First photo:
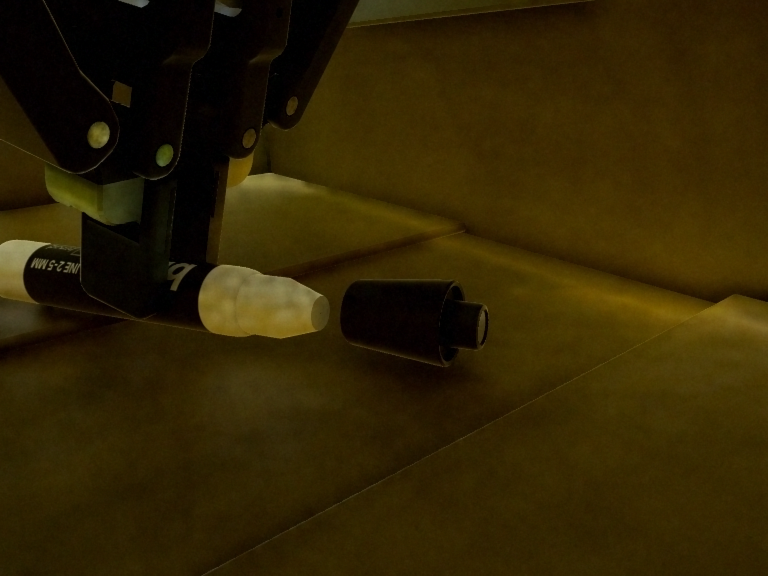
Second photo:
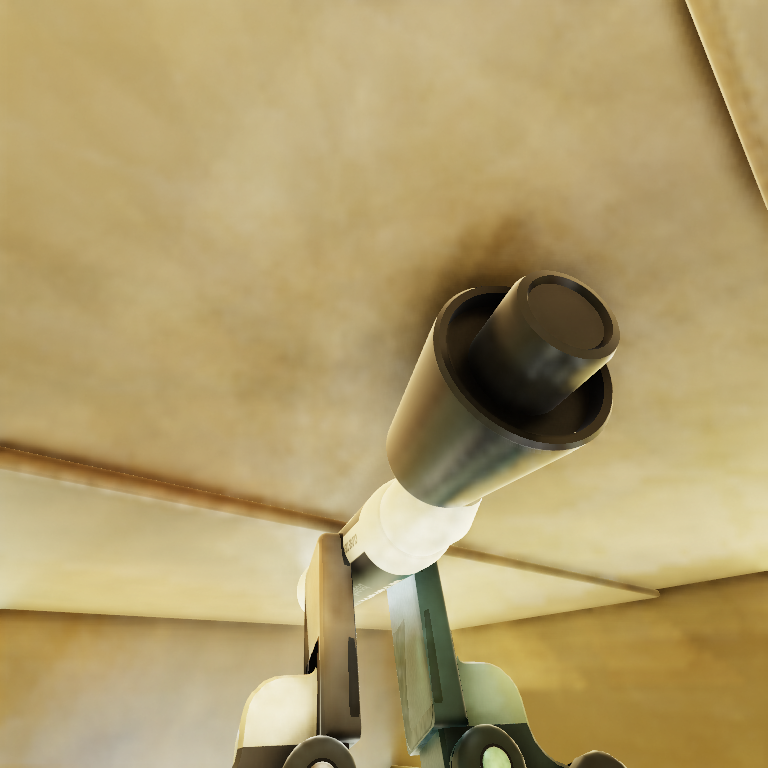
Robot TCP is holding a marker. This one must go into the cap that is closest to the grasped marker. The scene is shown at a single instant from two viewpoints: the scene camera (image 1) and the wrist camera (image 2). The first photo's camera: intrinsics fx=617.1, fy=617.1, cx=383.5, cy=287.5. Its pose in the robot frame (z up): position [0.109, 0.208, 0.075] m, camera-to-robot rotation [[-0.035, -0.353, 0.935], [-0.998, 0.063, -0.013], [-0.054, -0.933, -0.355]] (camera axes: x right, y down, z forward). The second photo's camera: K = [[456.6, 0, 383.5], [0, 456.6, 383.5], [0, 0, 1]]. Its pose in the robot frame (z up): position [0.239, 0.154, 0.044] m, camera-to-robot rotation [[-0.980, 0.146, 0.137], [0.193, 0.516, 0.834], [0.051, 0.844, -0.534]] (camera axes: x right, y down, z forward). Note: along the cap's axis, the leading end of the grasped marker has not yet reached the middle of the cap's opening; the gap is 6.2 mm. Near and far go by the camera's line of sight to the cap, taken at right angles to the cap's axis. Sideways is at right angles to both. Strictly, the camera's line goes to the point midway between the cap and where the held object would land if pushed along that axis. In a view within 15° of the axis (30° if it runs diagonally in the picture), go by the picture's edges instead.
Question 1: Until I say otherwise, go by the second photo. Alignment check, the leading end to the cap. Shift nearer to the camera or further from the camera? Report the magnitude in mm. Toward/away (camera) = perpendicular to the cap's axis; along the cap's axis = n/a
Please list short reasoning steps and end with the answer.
The second photo: leading end at (460, 480), cap at (438, 453)
The first photo: leading end at (320, 313), cap at (356, 311)
Let g be the gap along the axis, d the offset away from the second photo's camera, and s the offset downward in the second photo
s ≈ 4.8 mm
In the second photo it looks 0.7 mm out along the axis: 0.54 g - 0.84 d + 0.06 s = 0.7
In the first photo it looks 8.1 mm out along the axis: 0.9 g + 0.17 d + 0.41 s = 8.1
Solving: g = 6.2 mm, d = 3.5 mm
Answer: 3.5 mm nearer
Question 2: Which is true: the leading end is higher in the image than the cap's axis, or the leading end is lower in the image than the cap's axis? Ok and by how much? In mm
4.8 mm lower
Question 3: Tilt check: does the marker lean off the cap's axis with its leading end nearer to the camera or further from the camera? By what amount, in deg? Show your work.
Leading end at (460, 480)
50 mm back along its center line: (370, 552)
If it were straight, that would be at (376, 553)
The difference has a component of 4.4 px nearer to the camera
At about 4.1 px/mm, that's 4.4 / 4.1 = 1.1 mm
Its rear end leans asin(1.1 / 50) = 1° that way, so its leading end points further from the camera
Answer: 1° further
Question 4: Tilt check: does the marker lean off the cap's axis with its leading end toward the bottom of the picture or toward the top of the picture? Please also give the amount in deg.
1° down
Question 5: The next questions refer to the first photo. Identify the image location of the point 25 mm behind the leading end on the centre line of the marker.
(234, 300)
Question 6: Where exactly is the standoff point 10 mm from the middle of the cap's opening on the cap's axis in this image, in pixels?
(319, 307)
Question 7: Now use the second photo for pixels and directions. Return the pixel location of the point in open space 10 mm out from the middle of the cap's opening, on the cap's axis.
(415, 479)
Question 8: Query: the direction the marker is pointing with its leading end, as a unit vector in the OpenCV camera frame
[0.29, -0.52, -0.80]
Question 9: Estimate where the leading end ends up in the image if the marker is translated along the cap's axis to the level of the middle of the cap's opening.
(478, 464)
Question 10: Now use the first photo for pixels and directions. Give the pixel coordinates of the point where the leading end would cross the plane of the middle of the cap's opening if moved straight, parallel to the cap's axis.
(344, 316)
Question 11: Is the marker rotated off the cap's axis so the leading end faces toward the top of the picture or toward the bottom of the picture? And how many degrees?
1° down
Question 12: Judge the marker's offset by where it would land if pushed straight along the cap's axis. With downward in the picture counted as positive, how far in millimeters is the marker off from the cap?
+1.4 mm
